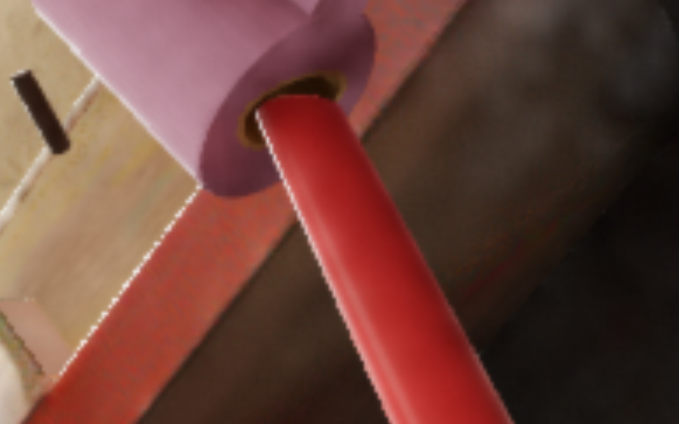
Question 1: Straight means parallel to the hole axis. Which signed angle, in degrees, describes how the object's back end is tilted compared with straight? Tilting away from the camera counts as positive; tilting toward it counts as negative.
-6°

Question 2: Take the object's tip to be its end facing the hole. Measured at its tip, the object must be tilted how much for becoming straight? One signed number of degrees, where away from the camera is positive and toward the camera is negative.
-6°

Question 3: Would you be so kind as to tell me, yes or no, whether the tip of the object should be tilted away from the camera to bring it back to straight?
No

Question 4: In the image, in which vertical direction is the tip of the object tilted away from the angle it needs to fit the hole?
Up

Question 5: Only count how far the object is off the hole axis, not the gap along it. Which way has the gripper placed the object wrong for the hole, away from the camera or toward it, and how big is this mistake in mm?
Toward the camera, 3.6 mm.

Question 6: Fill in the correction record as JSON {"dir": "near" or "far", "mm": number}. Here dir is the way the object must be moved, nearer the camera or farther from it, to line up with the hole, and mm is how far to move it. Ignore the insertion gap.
{"dir": "far", "mm": 3.6}

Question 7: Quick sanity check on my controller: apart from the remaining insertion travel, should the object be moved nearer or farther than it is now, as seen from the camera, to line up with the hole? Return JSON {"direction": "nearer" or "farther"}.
{"direction": "farther"}
